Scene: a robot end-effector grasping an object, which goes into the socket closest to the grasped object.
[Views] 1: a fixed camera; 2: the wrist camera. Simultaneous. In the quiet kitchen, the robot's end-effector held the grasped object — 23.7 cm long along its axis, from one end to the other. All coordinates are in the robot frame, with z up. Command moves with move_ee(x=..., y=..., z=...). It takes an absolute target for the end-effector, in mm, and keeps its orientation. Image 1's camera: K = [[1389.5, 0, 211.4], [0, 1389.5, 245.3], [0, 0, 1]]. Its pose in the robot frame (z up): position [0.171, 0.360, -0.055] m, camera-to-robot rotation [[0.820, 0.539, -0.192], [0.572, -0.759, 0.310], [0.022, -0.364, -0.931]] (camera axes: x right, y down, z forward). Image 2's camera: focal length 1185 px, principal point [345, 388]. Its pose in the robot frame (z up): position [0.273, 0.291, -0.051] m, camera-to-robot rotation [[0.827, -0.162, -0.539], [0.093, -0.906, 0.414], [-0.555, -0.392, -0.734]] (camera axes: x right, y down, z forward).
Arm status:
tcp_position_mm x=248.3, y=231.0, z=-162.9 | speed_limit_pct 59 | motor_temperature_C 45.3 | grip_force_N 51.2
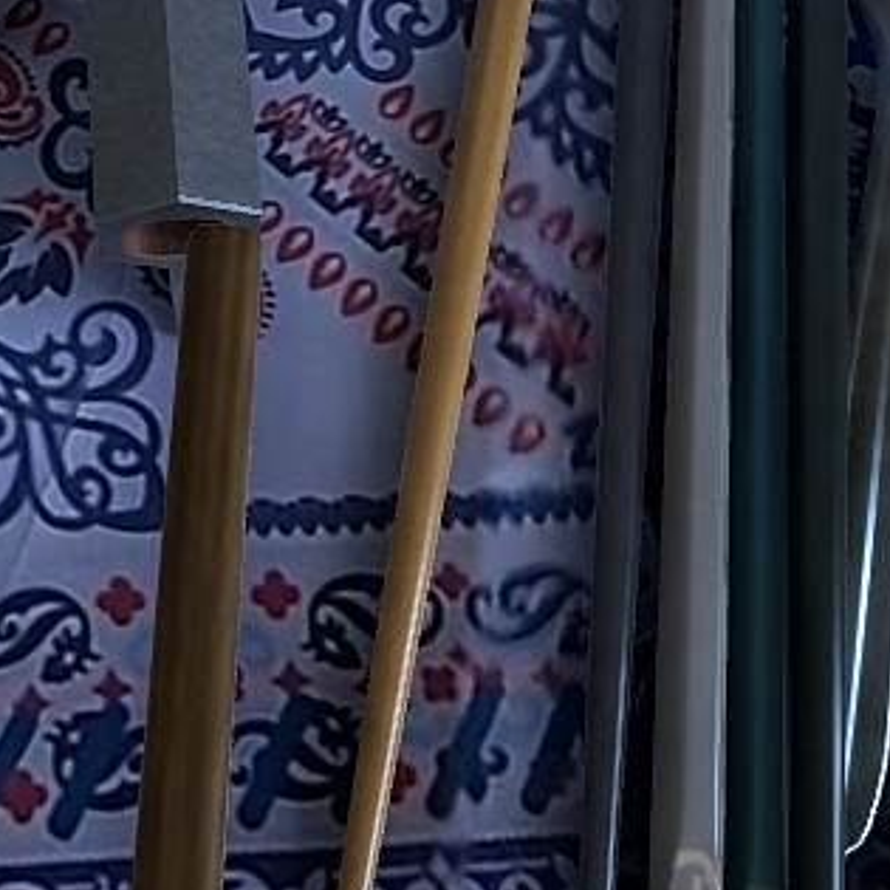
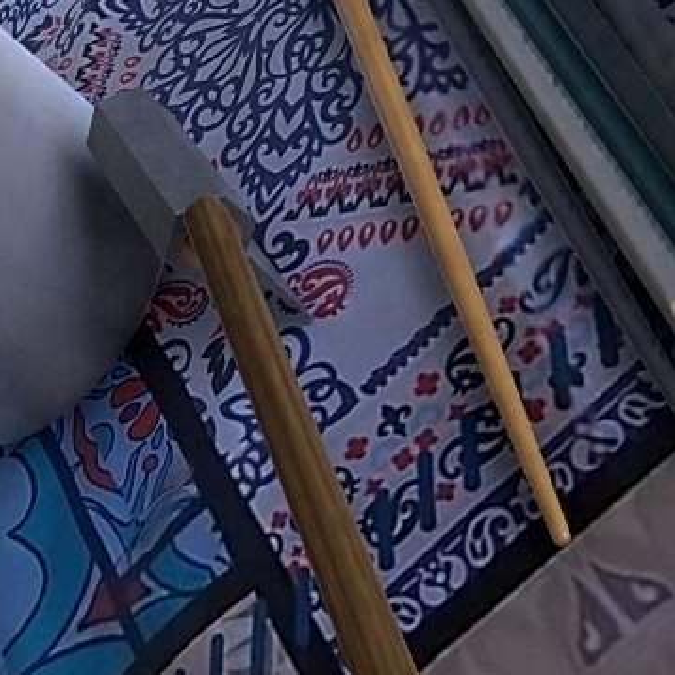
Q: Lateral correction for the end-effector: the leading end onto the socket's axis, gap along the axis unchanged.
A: move_ee(x=245.1, y=228.4, z=-171.0)
